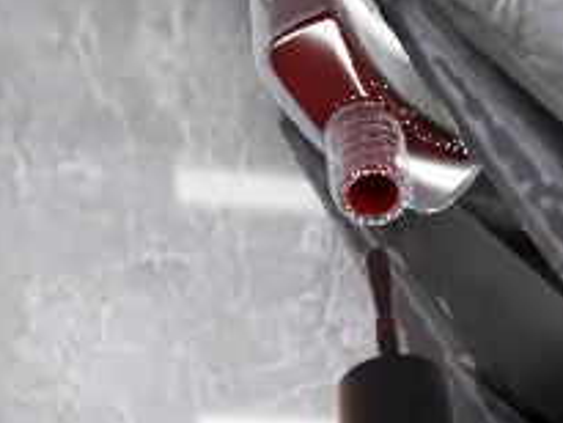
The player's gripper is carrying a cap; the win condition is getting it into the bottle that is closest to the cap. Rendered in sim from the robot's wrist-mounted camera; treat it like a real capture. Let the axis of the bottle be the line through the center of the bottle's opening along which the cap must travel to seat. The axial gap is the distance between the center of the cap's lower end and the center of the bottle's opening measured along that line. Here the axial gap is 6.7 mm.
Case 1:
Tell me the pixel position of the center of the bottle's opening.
[372, 195]
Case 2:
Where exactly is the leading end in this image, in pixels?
[376, 253]
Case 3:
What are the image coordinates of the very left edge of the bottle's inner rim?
[347, 198]
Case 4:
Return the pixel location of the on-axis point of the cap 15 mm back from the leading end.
[385, 332]
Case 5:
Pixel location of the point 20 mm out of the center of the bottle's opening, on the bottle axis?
[383, 293]
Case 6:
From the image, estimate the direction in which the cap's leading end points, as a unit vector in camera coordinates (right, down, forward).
[-0.11, -0.81, 0.57]
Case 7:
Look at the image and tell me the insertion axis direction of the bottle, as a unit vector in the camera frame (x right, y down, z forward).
[-0.10, -0.78, 0.62]
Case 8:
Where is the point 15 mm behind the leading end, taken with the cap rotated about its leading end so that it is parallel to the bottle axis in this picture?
[385, 328]
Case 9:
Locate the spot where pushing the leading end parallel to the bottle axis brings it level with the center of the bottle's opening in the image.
[373, 222]
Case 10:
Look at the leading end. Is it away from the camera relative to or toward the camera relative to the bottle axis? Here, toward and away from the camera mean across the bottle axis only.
Away
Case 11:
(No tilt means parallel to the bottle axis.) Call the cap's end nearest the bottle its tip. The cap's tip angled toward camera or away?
toward
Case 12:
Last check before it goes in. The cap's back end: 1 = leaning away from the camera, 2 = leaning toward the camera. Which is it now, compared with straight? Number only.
1
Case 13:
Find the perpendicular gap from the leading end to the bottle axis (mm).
5 mm
